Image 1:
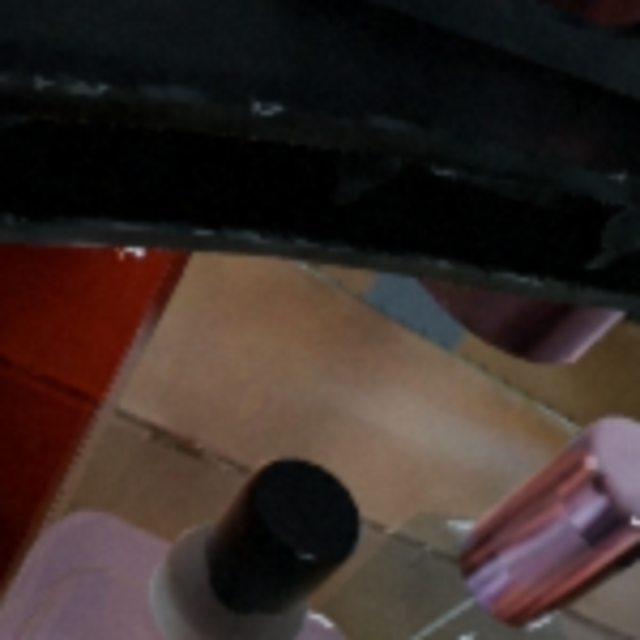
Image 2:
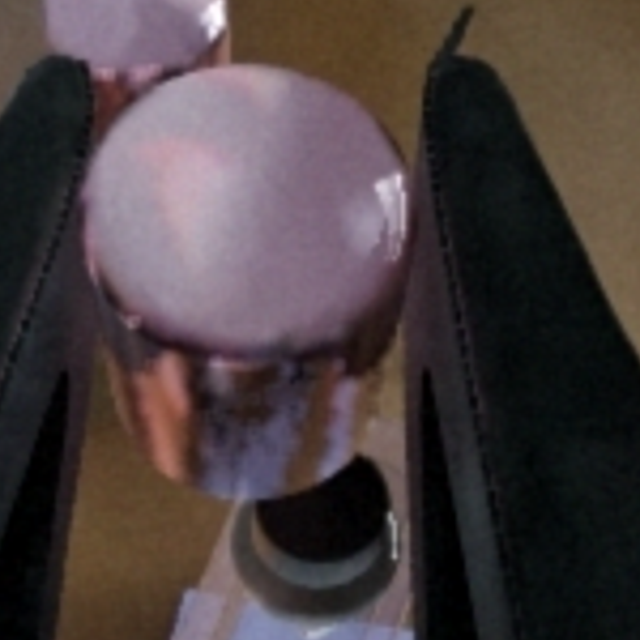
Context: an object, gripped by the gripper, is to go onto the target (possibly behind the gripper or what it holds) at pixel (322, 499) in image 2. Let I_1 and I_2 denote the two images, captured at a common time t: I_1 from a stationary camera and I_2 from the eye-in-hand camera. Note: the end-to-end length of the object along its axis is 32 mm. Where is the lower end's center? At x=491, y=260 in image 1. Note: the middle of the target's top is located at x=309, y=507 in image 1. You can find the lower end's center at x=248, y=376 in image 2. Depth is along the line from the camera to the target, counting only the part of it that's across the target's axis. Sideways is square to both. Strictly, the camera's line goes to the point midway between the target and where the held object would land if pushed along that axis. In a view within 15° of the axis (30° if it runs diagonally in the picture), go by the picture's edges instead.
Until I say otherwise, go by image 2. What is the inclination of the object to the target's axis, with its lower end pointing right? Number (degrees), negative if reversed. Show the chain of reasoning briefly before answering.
Lower end at x=248, y=376
30 mm back along its center line: x=247, y=201
If it were straight, that would be at x=248, y=198
The difference has a component of 0.4 px left
At about 18.18 px/mm, that's 0.4 / 18.18 = 0.0 mm
Its rear end leans asin(0.0 / 30) = 0° that way
=> 0

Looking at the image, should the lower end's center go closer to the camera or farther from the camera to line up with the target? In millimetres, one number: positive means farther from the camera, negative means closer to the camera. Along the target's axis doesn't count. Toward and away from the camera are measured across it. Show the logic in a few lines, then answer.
Image 2: lower end at x=248, y=376, target at x=322, y=499
Image 1: lower end at x=491, y=260, target at x=309, y=507
Let g be the gap along the axis, d the offset away from image 2's camera, and s the offset to the right in image 2
s ≈ -6.1 mm
In image 2 it looks 8.2 mm out along the axis: 0.27 g + 0.96 d + 0.07 s = 8.2
In image 1 it looks 22.4 mm out along the axis: 0.69 g + 0.4 d - 0.61 s = 22.4
Solving: g = 26.1 mm, d = 1.6 mm
=> -1.6
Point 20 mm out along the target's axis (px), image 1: x=432, y=368
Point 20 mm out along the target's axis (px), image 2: x=331, y=429
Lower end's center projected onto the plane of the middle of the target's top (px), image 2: x=249, y=476
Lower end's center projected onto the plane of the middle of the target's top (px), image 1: x=323, y=457
